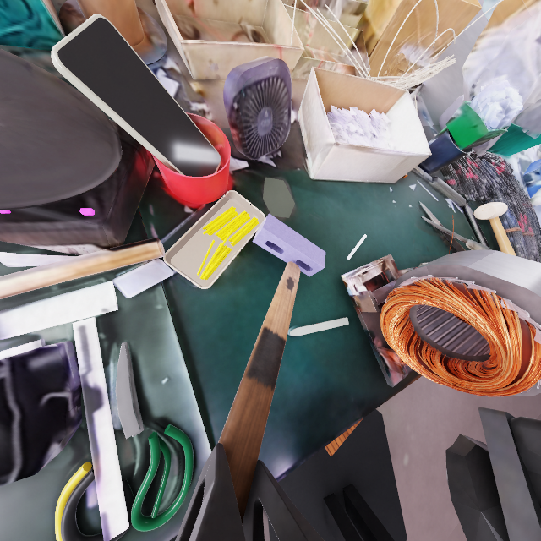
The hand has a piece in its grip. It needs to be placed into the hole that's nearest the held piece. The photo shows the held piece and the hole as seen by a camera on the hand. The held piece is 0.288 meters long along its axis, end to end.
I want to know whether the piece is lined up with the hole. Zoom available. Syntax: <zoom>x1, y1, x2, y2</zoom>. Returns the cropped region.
<zoom>230, 250, 330, 350</zoom>
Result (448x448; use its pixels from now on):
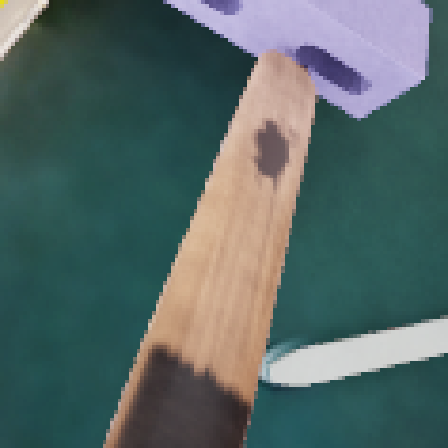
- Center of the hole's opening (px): [332, 69]
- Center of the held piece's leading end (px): [292, 62]
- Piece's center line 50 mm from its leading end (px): [256, 179]
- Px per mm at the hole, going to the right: 3.3
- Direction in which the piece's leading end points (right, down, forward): [0.29, -0.65, 0.71]
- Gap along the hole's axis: 0.6 mm
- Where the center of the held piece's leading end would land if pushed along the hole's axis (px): [292, 60]
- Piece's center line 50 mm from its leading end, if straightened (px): [263, 197]

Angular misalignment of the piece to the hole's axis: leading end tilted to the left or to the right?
Right

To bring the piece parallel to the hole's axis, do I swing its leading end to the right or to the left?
Left

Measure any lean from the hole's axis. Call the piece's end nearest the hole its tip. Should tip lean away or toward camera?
toward
